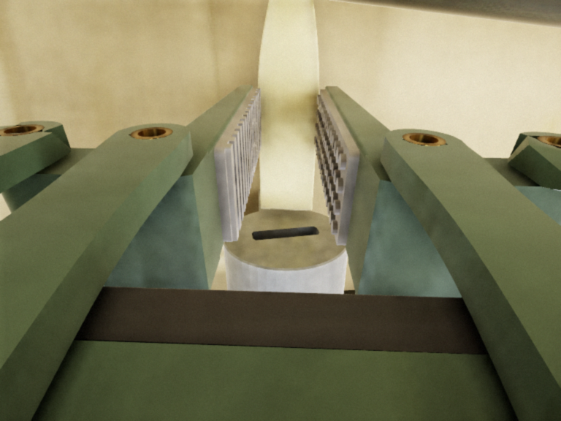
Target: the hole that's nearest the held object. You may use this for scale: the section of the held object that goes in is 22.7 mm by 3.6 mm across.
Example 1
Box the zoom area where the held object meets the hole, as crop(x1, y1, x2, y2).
crop(150, 0, 440, 290)
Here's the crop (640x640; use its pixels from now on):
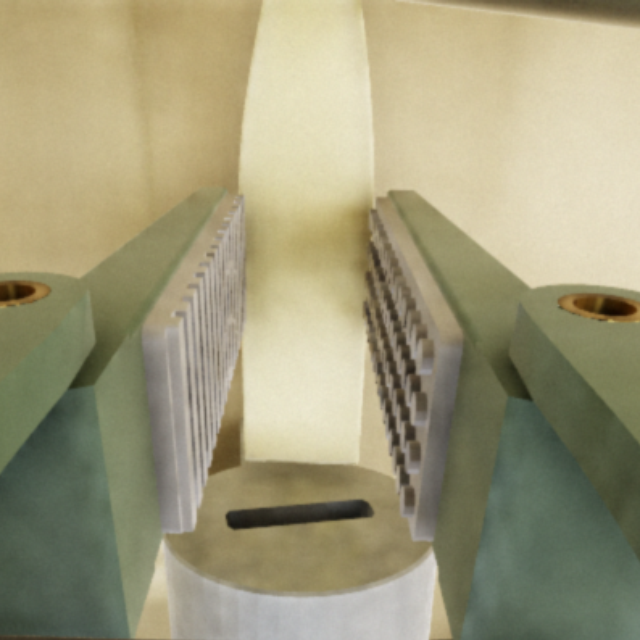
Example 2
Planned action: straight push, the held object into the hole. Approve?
Not yet. Tilt the held object's rear end 2° toward the viewer, pivoting on its leading end. Twist it 13° anticlockwise, as seen from its rear end. Shift the held object 17.8 mm toward the viewer. Then guide it straight in.
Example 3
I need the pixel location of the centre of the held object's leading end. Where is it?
(301, 461)
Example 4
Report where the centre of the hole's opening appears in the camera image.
(300, 513)
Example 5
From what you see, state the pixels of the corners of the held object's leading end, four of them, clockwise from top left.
(246, 456), (357, 459), (358, 466), (244, 463)
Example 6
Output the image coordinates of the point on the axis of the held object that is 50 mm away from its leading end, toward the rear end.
(306, 190)
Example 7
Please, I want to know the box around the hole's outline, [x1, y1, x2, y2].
[224, 498, 377, 530]
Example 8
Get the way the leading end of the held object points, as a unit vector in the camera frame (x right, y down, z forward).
[-0.01, 0.93, 0.37]
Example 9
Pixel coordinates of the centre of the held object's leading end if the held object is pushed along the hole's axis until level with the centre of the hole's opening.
(301, 471)
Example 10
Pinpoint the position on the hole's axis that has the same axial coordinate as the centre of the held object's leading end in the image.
(300, 503)
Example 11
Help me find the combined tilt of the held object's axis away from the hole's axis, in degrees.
3°
